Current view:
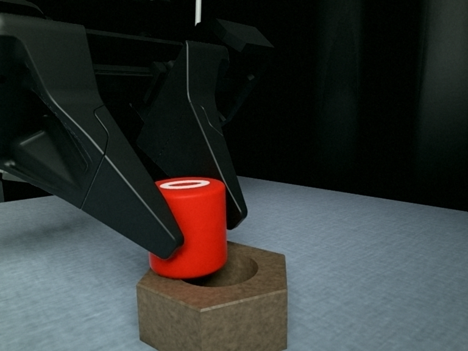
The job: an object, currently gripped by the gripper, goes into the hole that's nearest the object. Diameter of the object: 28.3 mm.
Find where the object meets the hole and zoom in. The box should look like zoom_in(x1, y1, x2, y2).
zoom_in(60, 90, 280, 310)
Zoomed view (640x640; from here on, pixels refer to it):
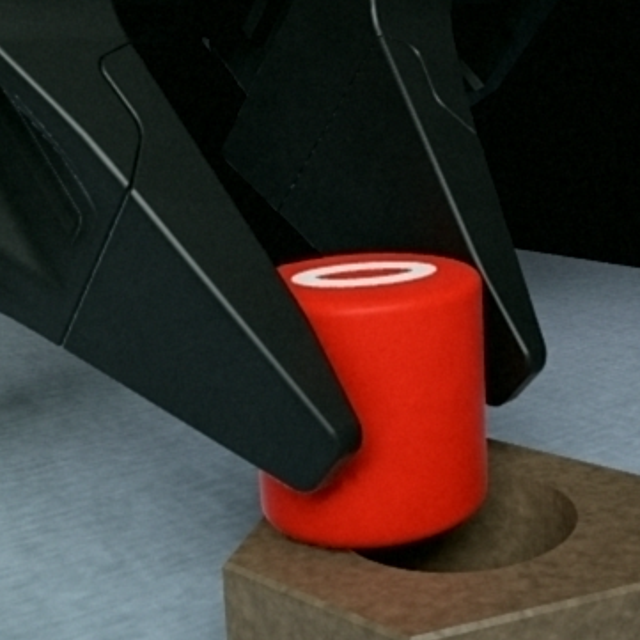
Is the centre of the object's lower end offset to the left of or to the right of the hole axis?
Left
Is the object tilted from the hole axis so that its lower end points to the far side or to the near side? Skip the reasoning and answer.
Far side
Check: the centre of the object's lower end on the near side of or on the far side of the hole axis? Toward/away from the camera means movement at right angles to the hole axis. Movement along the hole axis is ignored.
Far side
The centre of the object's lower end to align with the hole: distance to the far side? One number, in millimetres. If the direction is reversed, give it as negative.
-4.7
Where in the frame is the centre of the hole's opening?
[457, 515]
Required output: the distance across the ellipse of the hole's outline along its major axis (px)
240 px
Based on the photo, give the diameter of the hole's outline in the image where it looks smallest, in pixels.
102 px
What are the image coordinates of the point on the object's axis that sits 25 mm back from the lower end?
[366, 308]
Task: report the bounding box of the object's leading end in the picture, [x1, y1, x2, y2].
[262, 454, 487, 552]
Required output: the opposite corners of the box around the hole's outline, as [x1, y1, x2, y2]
[336, 470, 577, 572]
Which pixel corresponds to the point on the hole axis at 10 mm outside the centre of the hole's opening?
[455, 438]
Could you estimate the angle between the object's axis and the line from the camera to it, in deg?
65.2°
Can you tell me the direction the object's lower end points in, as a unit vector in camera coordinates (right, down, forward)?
[0.02, 0.98, 0.20]
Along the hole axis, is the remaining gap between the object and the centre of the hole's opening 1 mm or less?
Yes
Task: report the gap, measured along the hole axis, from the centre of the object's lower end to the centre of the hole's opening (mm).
0.9 mm
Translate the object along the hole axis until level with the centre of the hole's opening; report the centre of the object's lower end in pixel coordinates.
[376, 505]
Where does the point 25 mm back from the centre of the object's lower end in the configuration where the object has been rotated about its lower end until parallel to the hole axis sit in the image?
[368, 306]
